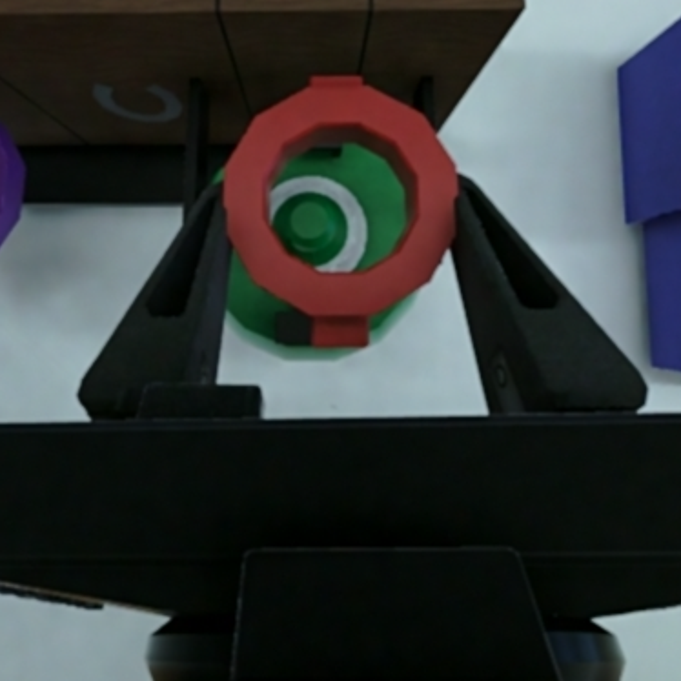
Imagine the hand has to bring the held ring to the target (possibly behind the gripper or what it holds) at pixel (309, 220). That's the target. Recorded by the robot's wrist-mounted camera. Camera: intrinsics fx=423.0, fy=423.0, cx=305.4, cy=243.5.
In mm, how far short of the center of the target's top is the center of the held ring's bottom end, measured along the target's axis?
Hard to tell from nearly end-on: probably 26 to 43 mm. A look from the side would help.
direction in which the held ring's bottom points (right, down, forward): [0.02, 0.14, 0.99]

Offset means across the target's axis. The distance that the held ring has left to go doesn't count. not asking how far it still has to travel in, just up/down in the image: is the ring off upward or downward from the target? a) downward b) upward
a
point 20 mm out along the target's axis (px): (309,206)

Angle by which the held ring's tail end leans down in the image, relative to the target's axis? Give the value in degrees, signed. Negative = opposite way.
1.1

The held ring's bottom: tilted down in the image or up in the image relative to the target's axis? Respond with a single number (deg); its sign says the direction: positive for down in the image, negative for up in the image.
-1.1
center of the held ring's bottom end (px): (337,208)
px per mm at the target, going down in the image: 2.6
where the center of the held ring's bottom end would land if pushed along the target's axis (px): (332,229)
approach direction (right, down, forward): [0.02, 0.16, 0.99]
